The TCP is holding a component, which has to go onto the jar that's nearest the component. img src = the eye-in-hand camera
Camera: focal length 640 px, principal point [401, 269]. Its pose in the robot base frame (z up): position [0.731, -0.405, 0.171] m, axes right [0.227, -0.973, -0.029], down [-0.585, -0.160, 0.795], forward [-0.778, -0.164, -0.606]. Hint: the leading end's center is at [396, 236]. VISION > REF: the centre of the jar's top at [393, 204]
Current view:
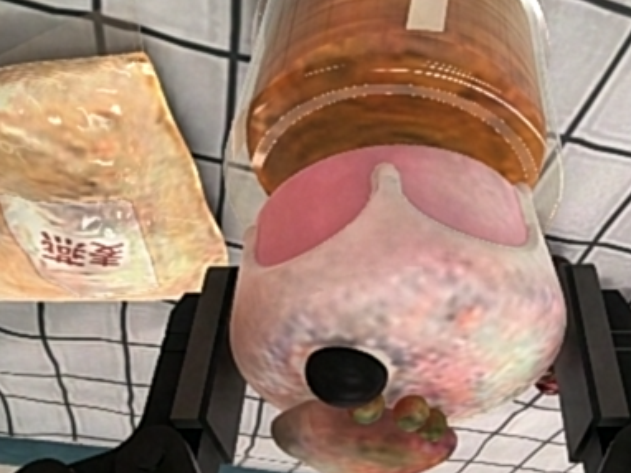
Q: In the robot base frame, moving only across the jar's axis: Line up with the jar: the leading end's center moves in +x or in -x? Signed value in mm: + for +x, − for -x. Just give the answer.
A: +4.0

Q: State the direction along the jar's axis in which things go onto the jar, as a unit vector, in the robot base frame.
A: [0.00, 0.00, -1.00]

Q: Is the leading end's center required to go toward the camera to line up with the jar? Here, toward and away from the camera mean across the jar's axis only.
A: Yes

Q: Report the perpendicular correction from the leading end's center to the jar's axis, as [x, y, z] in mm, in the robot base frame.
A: [4.0, 1.9, 0.0]

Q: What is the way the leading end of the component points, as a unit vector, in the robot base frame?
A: [-0.01, 0.10, -0.99]

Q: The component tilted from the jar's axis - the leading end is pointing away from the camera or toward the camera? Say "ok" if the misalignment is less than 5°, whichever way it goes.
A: ok

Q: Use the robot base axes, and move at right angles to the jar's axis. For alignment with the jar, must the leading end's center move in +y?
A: Yes

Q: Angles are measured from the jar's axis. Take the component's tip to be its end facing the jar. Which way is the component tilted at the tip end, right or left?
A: Left

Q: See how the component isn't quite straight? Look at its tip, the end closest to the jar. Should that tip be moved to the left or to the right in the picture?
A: Right

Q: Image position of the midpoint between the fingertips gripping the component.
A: [400, 285]

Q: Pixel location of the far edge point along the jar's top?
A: [389, 299]

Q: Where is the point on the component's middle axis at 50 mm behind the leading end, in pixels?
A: [414, 437]

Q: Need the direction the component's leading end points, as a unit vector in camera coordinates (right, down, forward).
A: [-0.07, -0.80, 0.59]

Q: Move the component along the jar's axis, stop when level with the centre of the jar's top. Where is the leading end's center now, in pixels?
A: [397, 216]

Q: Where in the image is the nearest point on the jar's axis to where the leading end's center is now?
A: [392, 224]

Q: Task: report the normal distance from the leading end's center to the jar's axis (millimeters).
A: 4.5 mm
